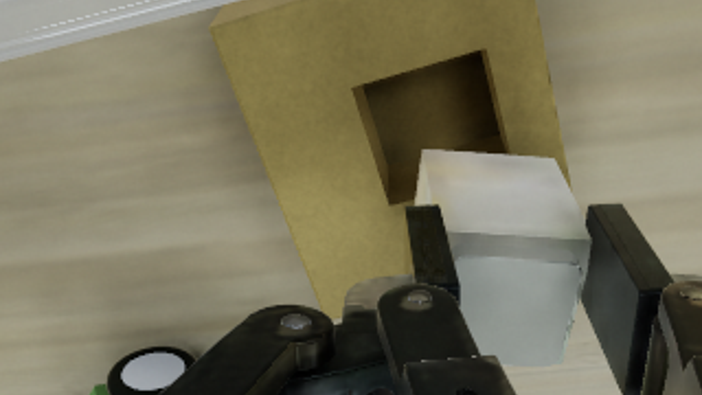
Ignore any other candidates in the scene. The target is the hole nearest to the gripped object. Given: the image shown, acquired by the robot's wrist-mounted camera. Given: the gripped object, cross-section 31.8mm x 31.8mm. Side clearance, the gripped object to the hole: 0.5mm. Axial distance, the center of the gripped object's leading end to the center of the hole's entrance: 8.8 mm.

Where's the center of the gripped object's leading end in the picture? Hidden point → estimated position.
(478, 211)

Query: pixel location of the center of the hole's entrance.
(435, 131)

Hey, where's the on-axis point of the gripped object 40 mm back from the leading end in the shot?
(504, 306)

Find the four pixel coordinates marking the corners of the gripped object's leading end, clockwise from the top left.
(421, 148), (554, 157), (529, 269), (406, 262)

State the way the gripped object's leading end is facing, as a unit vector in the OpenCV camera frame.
[-0.02, -0.53, 0.84]

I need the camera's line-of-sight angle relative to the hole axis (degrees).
22 deg

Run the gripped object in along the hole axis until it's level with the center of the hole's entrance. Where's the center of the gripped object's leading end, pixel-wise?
(474, 196)

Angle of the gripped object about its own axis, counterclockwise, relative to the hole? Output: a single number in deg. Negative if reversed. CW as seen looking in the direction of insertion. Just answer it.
-22

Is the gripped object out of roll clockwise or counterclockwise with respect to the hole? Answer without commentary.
Clockwise

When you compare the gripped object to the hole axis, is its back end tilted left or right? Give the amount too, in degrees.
Right, 1 deg

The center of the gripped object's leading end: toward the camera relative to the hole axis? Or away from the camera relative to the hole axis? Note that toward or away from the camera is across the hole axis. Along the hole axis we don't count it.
Away

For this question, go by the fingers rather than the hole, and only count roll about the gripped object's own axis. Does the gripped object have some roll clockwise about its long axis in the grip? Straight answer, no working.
Yes
